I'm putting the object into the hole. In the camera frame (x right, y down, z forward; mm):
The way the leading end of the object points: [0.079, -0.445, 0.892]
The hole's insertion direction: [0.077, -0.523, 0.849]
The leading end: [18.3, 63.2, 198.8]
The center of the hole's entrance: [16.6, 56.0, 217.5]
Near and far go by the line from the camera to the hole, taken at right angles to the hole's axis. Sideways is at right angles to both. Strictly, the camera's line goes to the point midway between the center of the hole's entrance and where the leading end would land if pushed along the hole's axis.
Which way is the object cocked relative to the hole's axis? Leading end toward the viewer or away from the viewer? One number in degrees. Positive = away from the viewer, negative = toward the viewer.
5
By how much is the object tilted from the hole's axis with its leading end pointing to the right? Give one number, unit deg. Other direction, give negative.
0
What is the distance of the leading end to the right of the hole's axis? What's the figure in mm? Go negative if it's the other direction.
3
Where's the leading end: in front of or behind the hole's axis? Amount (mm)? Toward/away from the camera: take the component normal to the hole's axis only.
4 mm in front
